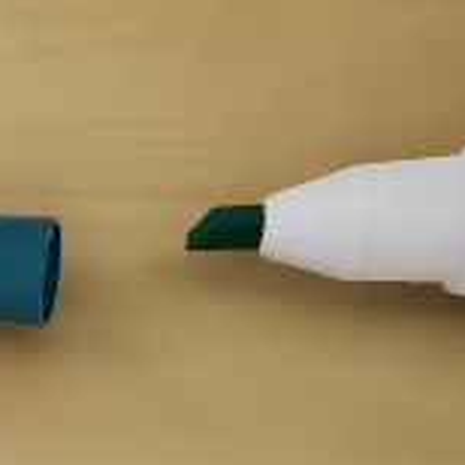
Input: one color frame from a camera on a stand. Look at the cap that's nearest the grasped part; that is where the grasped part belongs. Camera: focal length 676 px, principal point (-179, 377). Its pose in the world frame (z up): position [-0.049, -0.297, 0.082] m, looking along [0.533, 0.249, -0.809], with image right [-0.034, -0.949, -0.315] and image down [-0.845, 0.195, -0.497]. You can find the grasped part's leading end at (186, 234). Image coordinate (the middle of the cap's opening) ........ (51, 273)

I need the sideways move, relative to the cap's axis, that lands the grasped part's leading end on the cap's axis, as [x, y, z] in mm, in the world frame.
[-4.4, 1.7, -2.7]

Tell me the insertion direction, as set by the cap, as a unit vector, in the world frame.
[0.37, 0.93, -0.01]

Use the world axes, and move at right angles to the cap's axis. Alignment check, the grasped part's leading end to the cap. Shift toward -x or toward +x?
-x

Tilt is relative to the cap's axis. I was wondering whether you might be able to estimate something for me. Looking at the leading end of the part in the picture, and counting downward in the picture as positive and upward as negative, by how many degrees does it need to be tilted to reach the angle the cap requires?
-4.0°

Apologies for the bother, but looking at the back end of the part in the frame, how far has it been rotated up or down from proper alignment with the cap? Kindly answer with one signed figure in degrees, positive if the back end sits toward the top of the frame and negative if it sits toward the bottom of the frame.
+4.0°

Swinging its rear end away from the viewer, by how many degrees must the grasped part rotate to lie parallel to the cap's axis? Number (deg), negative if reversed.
0.3

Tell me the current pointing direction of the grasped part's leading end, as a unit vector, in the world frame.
[0.32, 0.95, -0.06]
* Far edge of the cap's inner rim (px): (59, 272)
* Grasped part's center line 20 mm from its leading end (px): (401, 227)
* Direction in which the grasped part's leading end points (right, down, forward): [-0.89, -0.06, 0.45]
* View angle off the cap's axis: 81.8°

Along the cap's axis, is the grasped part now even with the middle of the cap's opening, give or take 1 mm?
No
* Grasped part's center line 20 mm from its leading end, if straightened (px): (399, 240)
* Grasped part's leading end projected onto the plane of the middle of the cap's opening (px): (57, 231)
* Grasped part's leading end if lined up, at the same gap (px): (180, 280)
